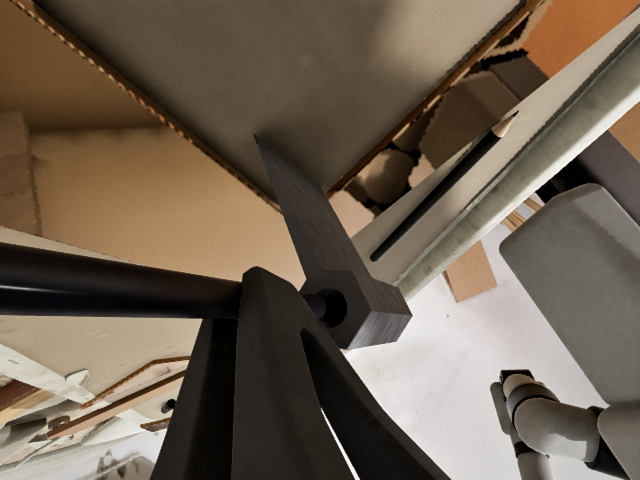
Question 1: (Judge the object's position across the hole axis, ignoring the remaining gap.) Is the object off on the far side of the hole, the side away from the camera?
Yes
